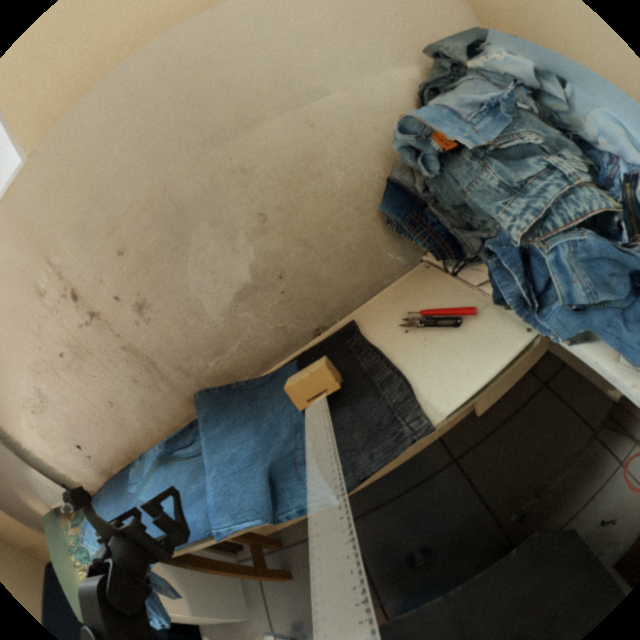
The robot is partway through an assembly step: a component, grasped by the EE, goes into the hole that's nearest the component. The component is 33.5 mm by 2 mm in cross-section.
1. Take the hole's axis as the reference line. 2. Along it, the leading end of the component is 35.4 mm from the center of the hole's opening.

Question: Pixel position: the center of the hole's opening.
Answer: [317, 395]

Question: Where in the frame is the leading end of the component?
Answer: [315, 401]

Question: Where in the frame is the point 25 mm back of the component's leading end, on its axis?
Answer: [316, 409]

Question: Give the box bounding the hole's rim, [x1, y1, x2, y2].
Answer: [306, 388, 327, 402]

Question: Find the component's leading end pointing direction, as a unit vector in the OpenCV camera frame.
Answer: [-0.06, -0.11, 0.99]

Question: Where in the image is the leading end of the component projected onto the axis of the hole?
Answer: [316, 405]

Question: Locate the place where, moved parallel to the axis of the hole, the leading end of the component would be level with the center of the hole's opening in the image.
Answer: [316, 391]

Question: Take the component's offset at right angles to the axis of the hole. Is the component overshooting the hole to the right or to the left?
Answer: left

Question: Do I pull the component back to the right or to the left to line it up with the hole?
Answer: right

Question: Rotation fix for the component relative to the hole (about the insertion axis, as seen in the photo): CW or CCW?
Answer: CW

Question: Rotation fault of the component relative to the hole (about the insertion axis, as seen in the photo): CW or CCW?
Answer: CCW

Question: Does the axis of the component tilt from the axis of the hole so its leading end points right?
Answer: No

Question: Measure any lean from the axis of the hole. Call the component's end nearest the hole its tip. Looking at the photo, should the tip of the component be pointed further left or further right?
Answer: It should be pointed further right.

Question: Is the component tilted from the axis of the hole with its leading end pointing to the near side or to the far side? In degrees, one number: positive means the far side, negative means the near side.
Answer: 0.7

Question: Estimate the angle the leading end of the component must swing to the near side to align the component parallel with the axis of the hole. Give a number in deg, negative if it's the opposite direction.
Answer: 0.7

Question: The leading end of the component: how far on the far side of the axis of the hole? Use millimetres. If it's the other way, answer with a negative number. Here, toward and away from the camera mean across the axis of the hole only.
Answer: -6

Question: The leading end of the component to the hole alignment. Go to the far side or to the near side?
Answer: Far side
